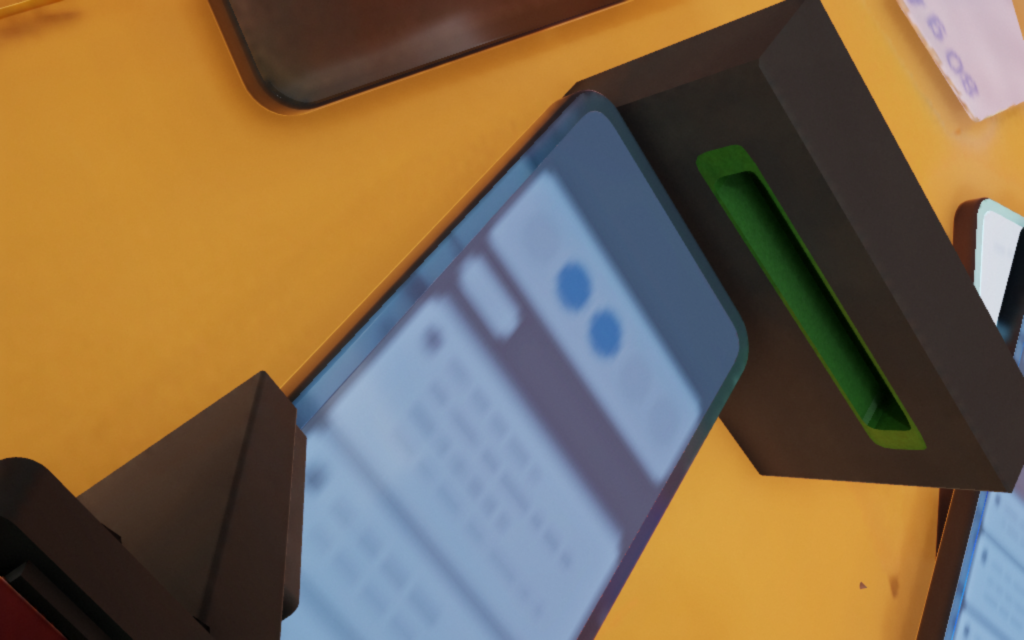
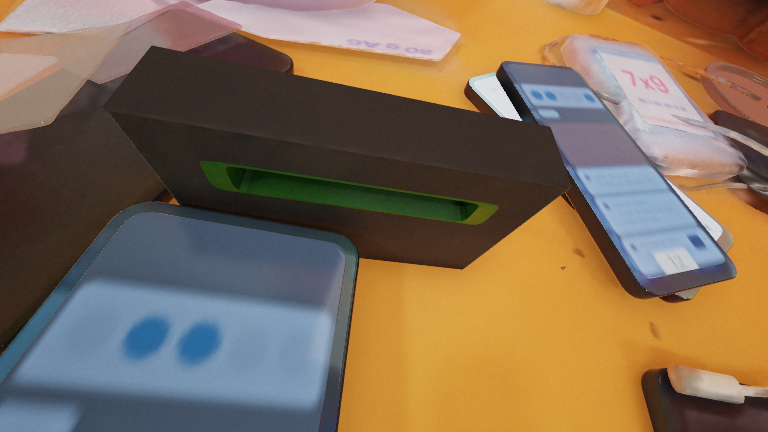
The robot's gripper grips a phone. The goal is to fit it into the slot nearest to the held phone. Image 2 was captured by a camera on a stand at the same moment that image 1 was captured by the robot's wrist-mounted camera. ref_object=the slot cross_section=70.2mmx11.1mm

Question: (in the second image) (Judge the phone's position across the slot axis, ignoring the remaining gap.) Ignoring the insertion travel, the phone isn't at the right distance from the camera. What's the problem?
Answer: It's too far from the camera.
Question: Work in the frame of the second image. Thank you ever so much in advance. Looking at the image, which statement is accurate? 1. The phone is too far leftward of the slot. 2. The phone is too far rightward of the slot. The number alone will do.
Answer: 1
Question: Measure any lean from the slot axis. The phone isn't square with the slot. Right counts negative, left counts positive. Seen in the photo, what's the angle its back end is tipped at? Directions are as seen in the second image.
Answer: 4°
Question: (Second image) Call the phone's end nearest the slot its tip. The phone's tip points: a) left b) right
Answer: b
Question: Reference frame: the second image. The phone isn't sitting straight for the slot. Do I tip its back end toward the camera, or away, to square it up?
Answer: Away
